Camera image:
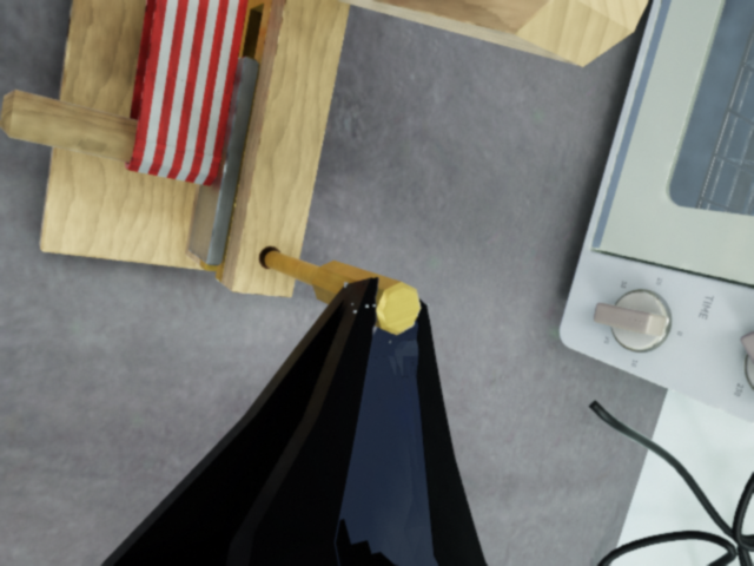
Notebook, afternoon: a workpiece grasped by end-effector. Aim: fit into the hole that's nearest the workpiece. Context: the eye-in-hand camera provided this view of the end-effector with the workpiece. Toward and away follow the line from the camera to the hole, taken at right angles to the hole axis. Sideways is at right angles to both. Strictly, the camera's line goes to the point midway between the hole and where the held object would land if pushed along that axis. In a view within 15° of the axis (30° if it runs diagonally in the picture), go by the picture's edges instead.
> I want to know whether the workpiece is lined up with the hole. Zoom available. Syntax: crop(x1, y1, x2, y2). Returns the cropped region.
crop(220, 190, 340, 310)
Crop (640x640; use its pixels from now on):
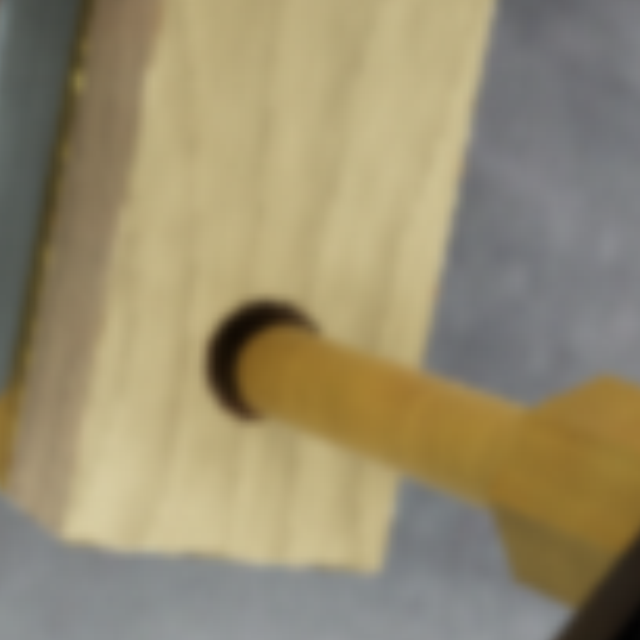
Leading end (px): (273, 368)
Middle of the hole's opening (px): (265, 361)
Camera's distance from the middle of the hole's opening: 19.5 cm
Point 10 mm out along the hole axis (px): (325, 394)
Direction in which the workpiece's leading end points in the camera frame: [-0.54, -0.18, 0.82]
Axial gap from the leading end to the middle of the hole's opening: 1 mm
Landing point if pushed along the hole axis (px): (266, 365)
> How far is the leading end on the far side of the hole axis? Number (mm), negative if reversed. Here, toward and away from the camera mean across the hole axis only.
0
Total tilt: 3.2°
